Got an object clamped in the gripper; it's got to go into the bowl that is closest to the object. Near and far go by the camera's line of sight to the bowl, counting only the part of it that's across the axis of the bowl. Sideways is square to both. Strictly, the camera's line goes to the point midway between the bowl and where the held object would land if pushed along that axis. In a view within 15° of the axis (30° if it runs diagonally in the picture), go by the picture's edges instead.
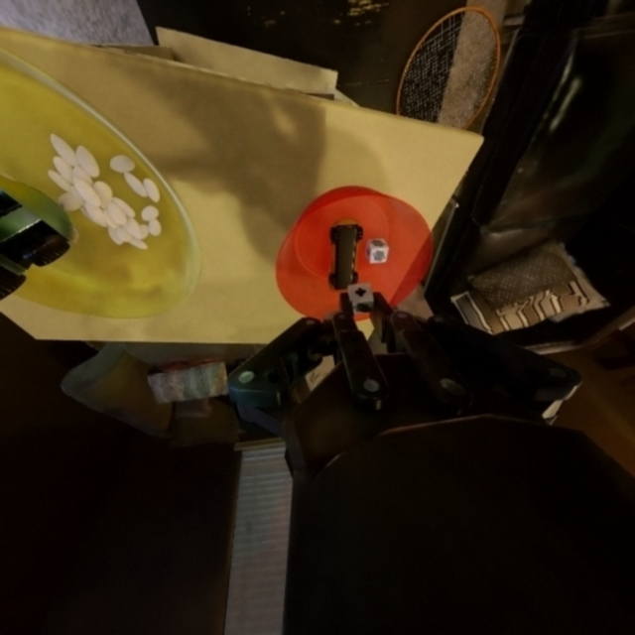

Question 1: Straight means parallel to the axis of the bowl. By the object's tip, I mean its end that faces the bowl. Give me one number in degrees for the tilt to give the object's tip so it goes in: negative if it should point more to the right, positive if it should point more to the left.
+7°

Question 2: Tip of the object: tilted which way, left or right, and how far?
7° to the right

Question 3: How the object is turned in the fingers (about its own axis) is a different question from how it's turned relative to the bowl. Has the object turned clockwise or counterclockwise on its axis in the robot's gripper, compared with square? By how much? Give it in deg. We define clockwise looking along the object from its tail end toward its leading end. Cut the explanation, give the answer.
Counterclockwise, 9°

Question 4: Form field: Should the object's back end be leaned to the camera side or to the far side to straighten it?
The back end should be leaned 8° to the camera side.

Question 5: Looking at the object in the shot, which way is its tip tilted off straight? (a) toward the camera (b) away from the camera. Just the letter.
a

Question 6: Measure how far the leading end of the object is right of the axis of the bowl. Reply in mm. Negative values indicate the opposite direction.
0.7

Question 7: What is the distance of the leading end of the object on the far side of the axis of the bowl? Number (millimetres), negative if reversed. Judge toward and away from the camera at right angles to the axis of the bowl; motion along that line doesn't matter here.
0.3

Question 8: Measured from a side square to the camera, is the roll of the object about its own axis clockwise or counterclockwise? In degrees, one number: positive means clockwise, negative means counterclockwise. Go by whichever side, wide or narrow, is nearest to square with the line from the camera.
4
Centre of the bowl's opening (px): [353, 274]
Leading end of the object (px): [358, 289]
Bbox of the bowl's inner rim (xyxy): [277, 195, 430, 321]
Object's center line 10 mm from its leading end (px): [360, 301]
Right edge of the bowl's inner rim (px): [430, 247]
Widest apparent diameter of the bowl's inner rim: 158 px
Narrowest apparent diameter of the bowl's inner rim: 119 px
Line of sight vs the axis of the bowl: 42°
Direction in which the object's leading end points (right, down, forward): [-0.03, -0.87, 0.50]
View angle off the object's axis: 54°
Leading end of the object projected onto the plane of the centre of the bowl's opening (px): [354, 274]
